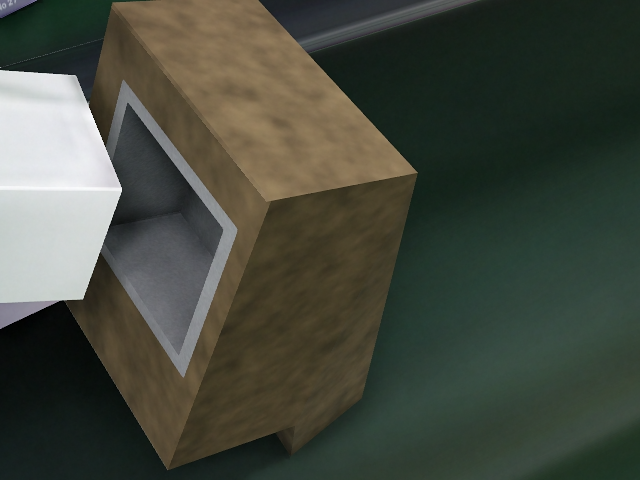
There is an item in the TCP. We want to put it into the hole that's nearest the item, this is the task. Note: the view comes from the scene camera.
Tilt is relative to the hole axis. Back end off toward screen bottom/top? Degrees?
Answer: Toward screen top, 9.5°
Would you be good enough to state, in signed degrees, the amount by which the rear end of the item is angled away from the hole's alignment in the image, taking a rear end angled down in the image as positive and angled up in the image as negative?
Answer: -9.5°
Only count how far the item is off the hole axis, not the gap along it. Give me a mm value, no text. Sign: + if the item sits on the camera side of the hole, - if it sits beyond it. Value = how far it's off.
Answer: -24.3
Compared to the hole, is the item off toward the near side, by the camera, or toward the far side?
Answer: Toward the far side, 24.3 mm.
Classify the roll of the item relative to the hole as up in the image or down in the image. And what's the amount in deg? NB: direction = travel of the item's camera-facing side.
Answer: 2.1 degrees down
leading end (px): (79, 187)
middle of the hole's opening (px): (153, 229)
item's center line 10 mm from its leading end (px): (45, 186)
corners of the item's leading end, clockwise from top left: (75, 74), (122, 189), (82, 300), (42, 184)
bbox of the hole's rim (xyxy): [94, 101, 223, 356]
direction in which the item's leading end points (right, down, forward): [0.84, -0.02, 0.53]
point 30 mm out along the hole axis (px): (54, 248)
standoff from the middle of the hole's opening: 8.2 mm
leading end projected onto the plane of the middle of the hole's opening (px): (104, 182)
